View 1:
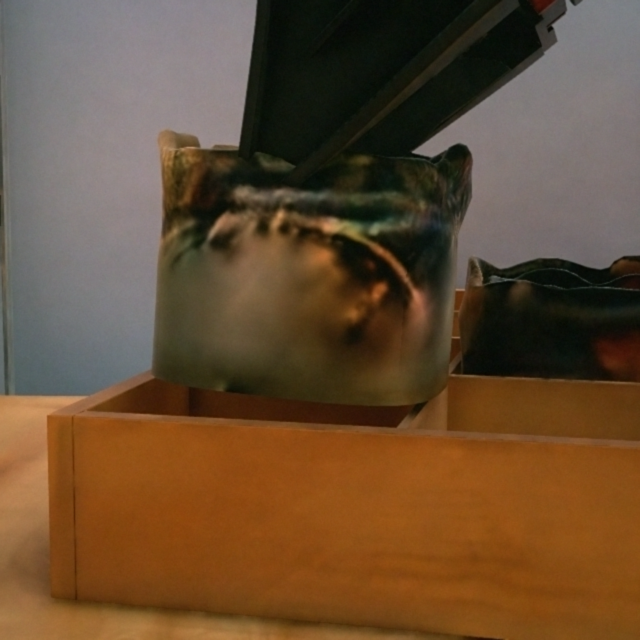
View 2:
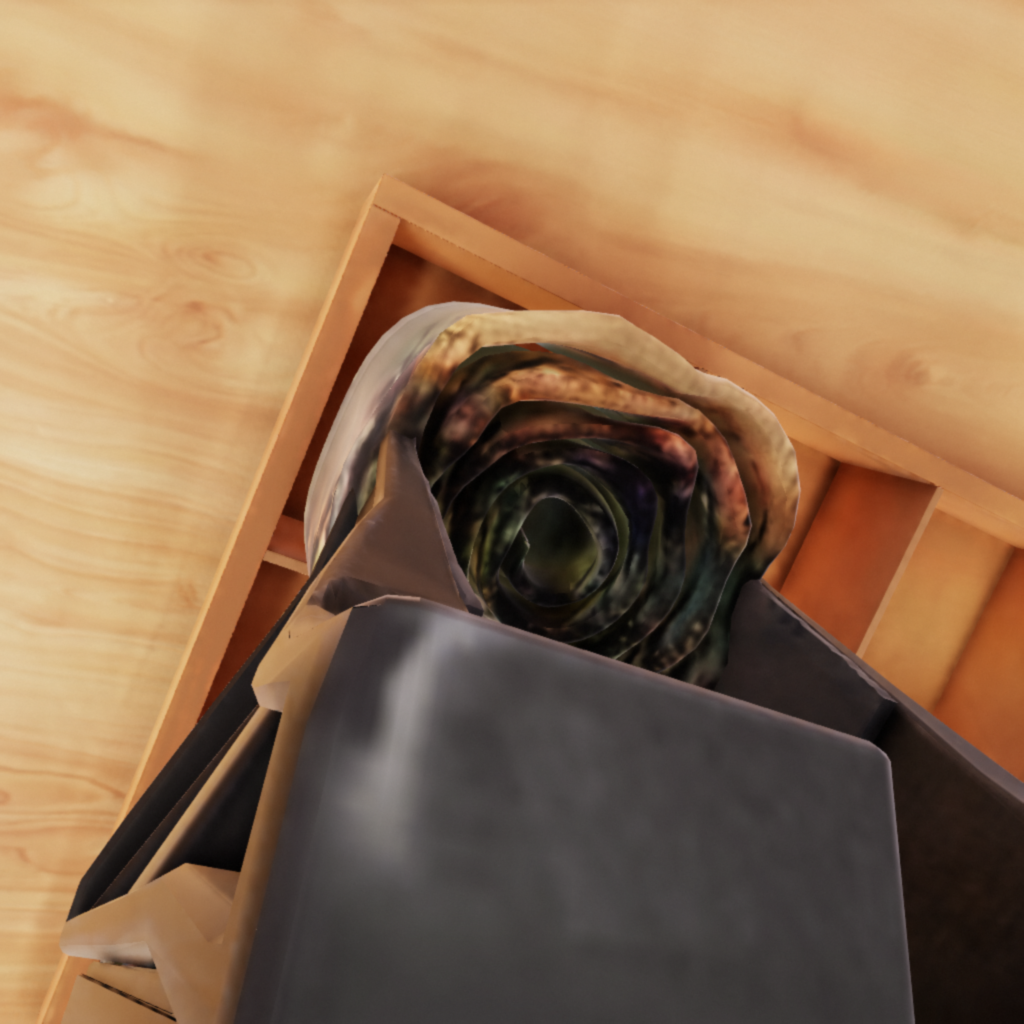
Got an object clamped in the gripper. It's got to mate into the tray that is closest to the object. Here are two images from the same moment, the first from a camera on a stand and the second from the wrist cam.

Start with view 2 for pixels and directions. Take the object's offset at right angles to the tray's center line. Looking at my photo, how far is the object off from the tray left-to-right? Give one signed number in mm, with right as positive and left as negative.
-1.7 mm
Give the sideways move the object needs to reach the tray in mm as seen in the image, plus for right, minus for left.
+1.7 mm
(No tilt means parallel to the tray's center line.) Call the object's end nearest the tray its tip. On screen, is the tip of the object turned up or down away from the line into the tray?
up
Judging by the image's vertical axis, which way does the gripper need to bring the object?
Up
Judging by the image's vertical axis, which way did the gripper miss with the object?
Down
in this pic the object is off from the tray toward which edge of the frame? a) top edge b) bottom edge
b
